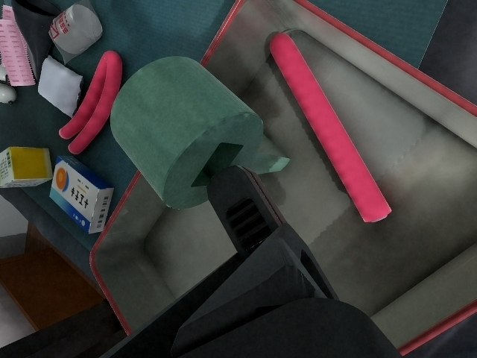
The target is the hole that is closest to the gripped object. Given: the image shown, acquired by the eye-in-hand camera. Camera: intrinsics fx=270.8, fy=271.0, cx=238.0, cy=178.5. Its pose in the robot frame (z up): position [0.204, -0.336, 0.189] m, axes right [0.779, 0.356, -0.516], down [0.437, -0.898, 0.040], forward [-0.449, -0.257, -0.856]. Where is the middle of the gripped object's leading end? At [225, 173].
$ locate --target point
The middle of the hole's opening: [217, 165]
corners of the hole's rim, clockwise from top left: [220, 142], [244, 145], [215, 184], [189, 187]
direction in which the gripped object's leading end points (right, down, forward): [-0.50, -0.83, 0.27]
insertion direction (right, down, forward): [-0.64, -0.68, 0.36]
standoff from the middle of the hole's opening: 5.2 mm
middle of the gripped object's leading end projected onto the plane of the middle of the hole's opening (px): [218, 165]
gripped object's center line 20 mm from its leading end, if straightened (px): [254, 204]
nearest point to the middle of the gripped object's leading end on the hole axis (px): [224, 173]
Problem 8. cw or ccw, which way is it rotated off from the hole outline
cw
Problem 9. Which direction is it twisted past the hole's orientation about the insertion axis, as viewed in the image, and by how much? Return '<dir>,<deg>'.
clockwise,7.9
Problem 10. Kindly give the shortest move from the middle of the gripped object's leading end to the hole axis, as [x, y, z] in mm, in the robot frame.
[0.0, 0.0, 0.3]
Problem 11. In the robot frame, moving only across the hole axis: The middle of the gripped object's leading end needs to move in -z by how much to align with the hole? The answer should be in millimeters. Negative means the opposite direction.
-0.3
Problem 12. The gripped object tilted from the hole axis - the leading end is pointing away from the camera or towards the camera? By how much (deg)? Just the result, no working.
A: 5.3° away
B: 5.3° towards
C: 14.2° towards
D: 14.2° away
B
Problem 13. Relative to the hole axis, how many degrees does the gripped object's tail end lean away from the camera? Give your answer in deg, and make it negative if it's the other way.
5.3
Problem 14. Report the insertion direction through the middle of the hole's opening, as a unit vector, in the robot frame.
[-0.96, 0.29, 0.00]
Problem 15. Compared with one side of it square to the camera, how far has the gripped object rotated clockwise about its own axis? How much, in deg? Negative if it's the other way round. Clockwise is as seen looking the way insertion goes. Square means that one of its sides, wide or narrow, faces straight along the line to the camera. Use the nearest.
-22.0
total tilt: 13.1°
